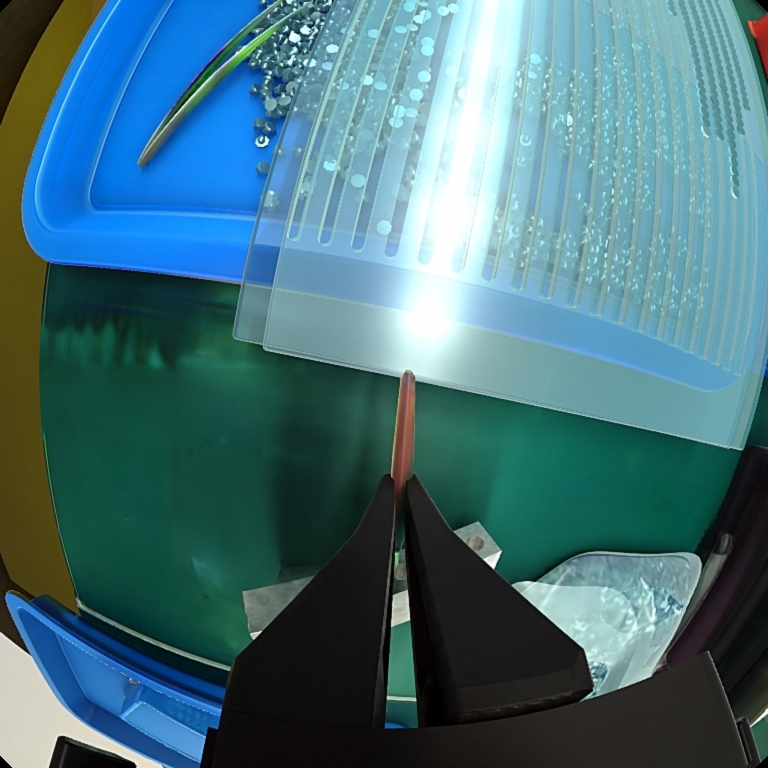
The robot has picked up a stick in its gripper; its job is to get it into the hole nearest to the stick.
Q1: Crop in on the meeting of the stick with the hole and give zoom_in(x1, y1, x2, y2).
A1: zoom_in(350, 520, 450, 620)
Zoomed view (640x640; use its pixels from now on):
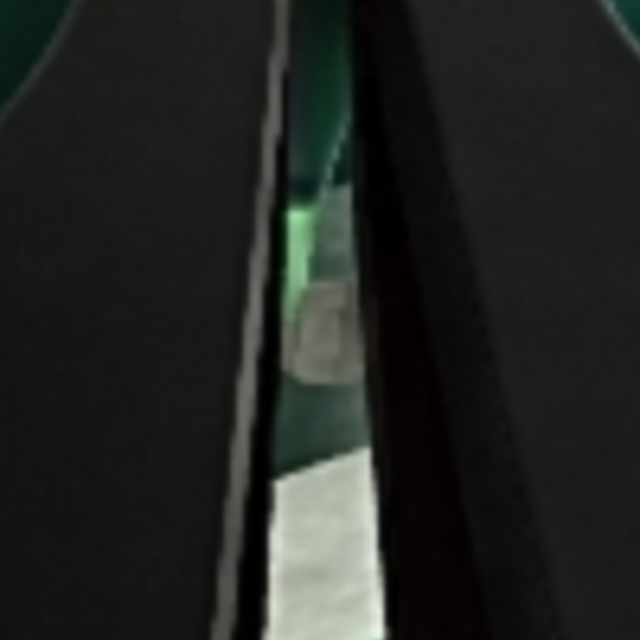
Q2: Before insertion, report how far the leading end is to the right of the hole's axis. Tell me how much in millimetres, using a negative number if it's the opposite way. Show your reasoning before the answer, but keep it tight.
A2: Leading end at (286, 316), hole at (326, 331)
Gap along the axis ≈ 2.2 mm
Pushed straight in, it lands at (285, 334)
Its miss has a component of 41.2 px to the left
Scale that way ≈ 16.97 px/mm
Offset = 41.2 / 16.97 = 2.4 mm
Answer: -2.4
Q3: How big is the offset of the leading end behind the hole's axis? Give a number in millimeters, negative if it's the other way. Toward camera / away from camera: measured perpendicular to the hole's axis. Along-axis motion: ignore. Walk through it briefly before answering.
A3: Leading end at (286, 316), hole at (326, 331)
Gap along the axis ≈ 2.2 mm
Pushed straight in, it lands at (285, 334)
Its miss has a component of 7.2 px toward the viewer
Scale that way ≈ 13.88 px/mm
Offset = 7.2 / 13.88 = 0.5 mm
Answer: -0.5
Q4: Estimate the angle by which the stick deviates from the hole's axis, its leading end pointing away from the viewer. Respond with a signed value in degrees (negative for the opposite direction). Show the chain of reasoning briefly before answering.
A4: If it were straight, the stick would be seen about 32° from end-on
It's seen about 34° from end-on
Its tail end leans 34 - 32 = 2° away from the viewer, so its leading end points toward the viewer
Answer: -2
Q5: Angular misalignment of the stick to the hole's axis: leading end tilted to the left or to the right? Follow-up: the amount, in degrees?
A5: 0 deg
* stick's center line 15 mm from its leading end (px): (298, 166)
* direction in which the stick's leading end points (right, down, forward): [-0.02, 0.89, 0.46]
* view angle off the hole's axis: 32 deg
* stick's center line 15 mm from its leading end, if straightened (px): (299, 173)
